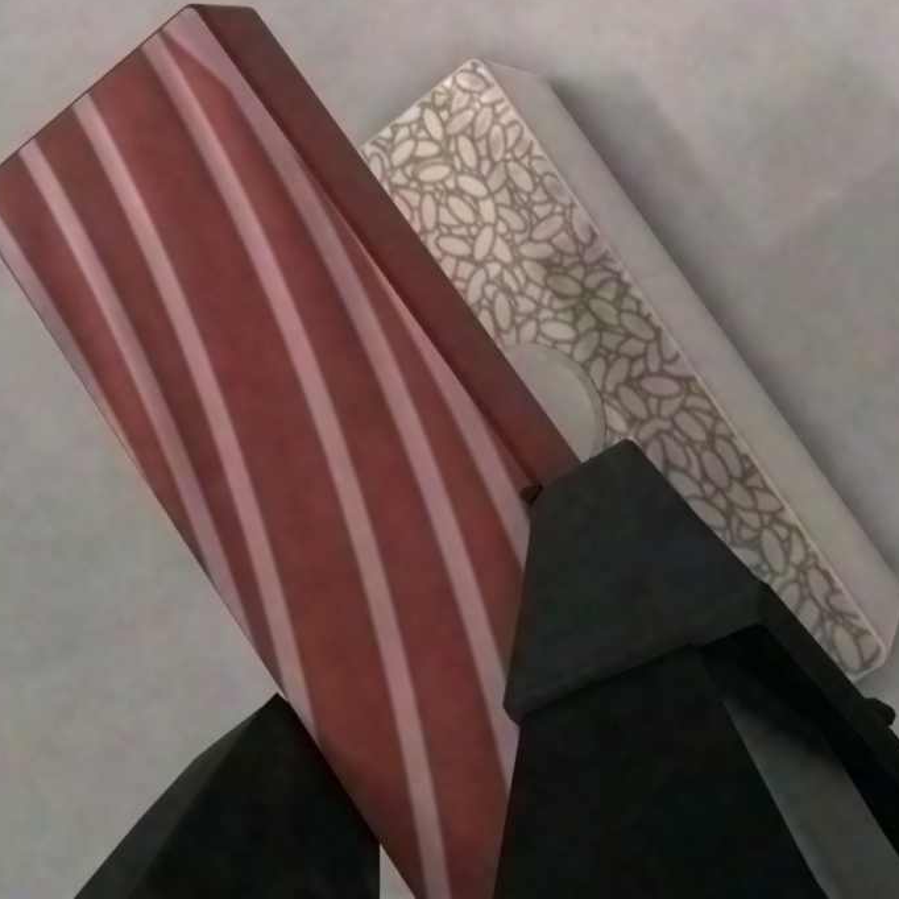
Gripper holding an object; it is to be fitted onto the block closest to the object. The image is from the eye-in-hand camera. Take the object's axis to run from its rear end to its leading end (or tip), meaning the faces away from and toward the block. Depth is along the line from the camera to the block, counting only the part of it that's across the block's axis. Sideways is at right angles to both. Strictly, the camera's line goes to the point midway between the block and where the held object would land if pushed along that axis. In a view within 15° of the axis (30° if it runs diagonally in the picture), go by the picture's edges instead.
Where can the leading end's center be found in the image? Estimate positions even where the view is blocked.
(418, 496)

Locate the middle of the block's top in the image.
(527, 422)

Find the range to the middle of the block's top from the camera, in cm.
13.6 cm

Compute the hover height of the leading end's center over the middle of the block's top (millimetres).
37.4

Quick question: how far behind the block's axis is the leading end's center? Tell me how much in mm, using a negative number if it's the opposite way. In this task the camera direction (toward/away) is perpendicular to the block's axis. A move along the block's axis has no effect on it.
-5.0

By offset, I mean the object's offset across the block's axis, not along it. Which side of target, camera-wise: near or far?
Near.

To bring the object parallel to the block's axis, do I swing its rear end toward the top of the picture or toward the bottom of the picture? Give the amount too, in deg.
9° up

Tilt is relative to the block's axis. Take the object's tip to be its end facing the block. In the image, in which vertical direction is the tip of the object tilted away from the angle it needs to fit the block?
Up

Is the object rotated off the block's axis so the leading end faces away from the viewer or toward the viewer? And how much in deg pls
2° away
